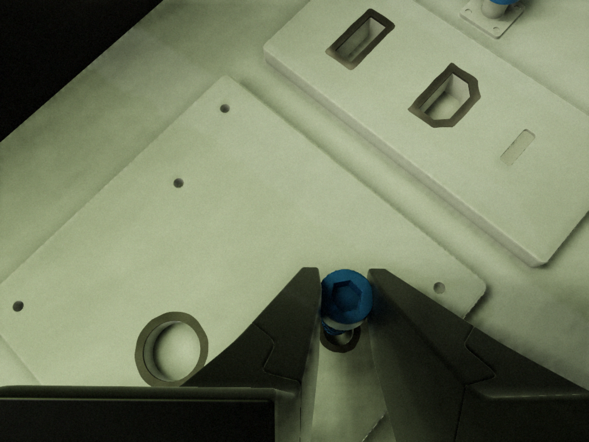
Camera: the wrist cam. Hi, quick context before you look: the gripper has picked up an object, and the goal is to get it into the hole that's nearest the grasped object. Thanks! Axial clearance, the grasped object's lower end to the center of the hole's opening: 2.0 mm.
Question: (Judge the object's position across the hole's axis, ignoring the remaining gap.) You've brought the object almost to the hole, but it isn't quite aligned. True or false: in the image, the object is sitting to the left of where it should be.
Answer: True

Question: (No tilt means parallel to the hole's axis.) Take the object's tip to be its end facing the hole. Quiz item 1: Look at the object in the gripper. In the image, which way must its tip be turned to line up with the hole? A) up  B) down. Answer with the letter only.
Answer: A

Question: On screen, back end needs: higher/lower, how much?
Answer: Lower, 8°

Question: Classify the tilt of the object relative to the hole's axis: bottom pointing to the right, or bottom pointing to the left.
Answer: Left

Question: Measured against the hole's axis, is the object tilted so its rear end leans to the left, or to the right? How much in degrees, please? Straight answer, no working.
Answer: 4 degrees right

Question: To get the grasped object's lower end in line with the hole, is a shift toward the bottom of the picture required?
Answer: Yes

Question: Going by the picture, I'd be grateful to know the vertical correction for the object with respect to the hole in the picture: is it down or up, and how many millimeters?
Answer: Down, 2.4 mm

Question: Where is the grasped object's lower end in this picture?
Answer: (335, 320)

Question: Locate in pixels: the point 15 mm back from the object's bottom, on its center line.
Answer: (340, 308)

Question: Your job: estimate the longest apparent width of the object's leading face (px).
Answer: 30

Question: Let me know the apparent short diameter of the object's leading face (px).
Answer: 28

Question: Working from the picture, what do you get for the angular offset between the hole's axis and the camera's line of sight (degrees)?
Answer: 3

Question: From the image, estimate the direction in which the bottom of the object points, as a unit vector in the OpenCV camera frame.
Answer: [0.00, 0.41, 0.91]

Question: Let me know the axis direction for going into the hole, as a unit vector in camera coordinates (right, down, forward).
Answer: [0.06, 0.28, 0.96]

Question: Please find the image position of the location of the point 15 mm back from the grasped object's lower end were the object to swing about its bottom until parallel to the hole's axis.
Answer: (336, 316)

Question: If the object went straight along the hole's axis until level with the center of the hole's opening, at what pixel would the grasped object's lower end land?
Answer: (335, 321)
